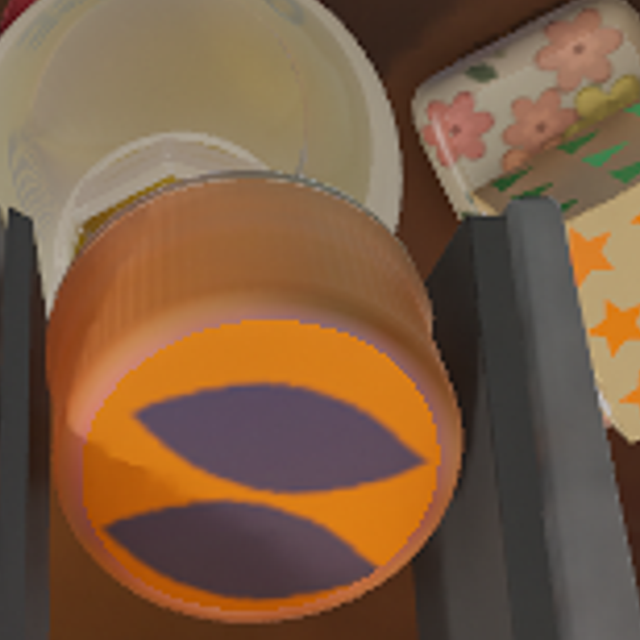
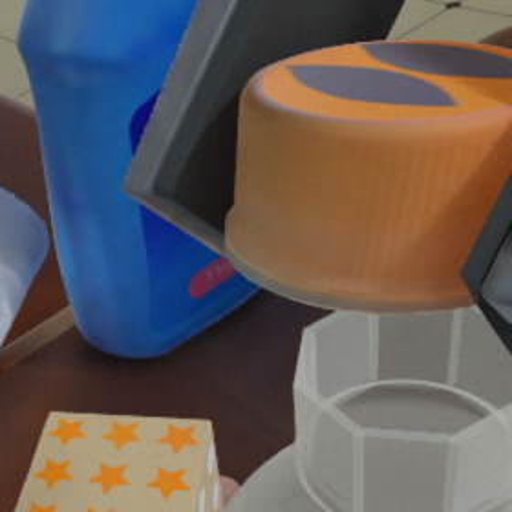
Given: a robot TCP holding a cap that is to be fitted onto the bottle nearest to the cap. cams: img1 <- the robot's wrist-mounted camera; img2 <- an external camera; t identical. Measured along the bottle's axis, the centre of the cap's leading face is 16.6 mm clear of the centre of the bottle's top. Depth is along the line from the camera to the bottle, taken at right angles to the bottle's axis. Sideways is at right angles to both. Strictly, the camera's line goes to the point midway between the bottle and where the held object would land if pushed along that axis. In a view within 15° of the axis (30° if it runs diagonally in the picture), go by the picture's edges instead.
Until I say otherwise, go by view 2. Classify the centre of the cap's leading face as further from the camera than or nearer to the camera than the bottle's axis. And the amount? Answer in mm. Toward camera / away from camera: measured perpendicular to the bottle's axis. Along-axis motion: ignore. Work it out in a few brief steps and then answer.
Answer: View 2: leading end at (375, 246), bottle at (410, 361)
View 1: leading end at (236, 344), bottle at (181, 297)
Let g be the gap along the axis, d the offset away from view 2's camera, and s the offset to the right in view 2
s ≈ -4.3 mm
In view 2 it looks 13.3 mm out along the axis: 0.73 g + 0.68 d + 0.01 s = 13.3
In view 1 it looks 4.5 mm out along the axis: 0.28 g + 0.86 d + 0.42 s = 4.5
Solving: g = 16.4 mm, d = 2.0 mm
Answer: 2.0 mm further

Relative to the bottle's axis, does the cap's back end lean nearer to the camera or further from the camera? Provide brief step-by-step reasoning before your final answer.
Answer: If it were straight, the cap would be seen about 53° from end-on
It's seen about 64° from end-on
Its back end leans 64 - 53 = 11° further from the camera, so its leading end points nearer to the camera
Answer: further

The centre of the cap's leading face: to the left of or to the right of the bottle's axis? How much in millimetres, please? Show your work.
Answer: Leading end at (375, 246), bottle at (410, 361)
Gap along the axis ≈ 16.6 mm
Pushed straight on, it lands at (373, 350)
Its miss has a component of 37.7 px to the left
Scale that way ≈ 8.8 px/mm
Offset = 37.7 / 8.8 = 4.3 mm
Answer: 4.3 mm left

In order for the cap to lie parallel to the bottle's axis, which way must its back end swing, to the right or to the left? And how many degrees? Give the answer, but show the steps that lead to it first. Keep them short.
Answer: Leading end at (375, 246)
10 mm back along its center line: (385, 165)
If it were straight, that would be at (377, 173)
The difference has a component of 7.2 px to the right
At about 9.99 px/mm, that's 7.2 / 9.99 = 0.7 mm
Its back end leans asin(0.7 / 10) = 4° that way, so its leading end points to the left
Answer: 4 degrees left
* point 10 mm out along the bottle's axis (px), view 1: (183, 327)
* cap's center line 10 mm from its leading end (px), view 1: (247, 404)
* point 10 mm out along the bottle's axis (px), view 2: (414, 299)
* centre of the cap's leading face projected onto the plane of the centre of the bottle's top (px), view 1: (226, 292)

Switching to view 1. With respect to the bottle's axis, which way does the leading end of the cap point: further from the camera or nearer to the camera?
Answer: nearer

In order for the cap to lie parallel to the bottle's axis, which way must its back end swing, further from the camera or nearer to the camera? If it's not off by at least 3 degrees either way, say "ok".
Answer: nearer
